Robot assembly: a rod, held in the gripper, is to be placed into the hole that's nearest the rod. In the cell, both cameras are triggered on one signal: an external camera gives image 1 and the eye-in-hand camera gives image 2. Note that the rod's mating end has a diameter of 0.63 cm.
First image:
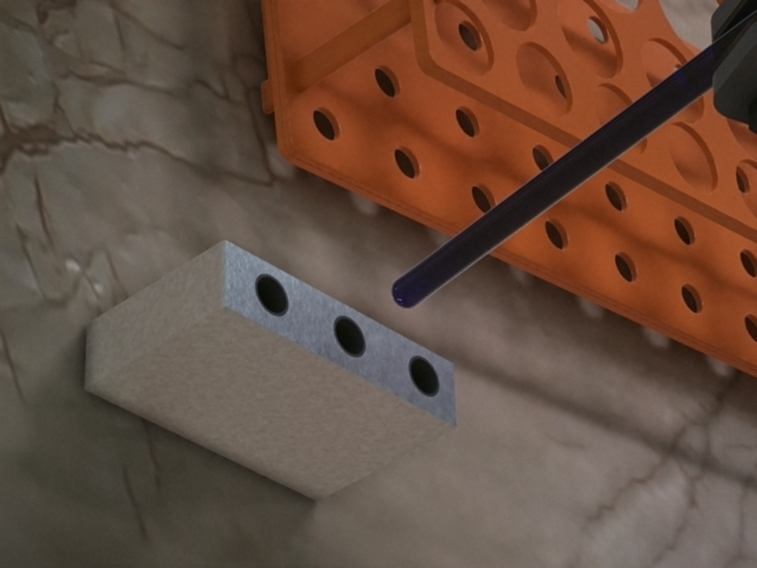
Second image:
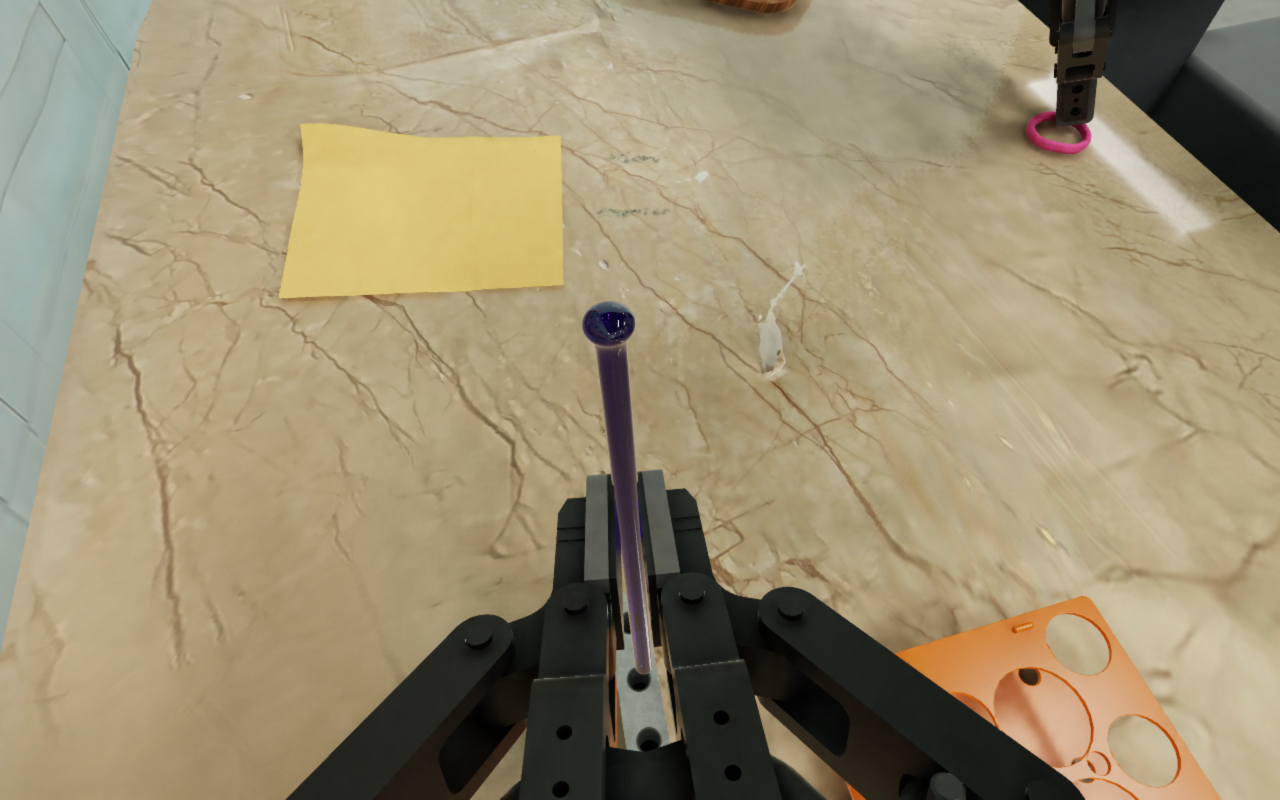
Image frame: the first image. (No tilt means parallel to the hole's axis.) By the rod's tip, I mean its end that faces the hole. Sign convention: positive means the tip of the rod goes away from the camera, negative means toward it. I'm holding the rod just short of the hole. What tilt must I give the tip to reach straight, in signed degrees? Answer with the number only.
-6
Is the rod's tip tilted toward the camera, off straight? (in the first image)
No.
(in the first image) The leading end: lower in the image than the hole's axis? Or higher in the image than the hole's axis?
higher
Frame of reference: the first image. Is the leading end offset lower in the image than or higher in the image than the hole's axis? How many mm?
higher, 2 mm
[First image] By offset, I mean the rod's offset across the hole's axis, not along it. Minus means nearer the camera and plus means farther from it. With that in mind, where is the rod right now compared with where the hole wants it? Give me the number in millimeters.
+1 mm
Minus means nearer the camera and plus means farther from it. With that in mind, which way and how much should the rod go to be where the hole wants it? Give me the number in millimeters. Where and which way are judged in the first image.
-1 mm
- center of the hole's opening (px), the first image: (349, 336)
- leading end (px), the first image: (397, 299)
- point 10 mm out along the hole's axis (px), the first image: (386, 315)
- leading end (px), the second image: (644, 668)
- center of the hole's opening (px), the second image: (638, 679)
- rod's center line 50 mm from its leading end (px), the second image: (637, 598)
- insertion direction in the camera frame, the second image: [0.02, 0.57, 0.82]
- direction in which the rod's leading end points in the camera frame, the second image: [0.05, 0.68, 0.73]
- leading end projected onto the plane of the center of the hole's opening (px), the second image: (644, 677)
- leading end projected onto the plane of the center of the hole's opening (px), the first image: (349, 326)
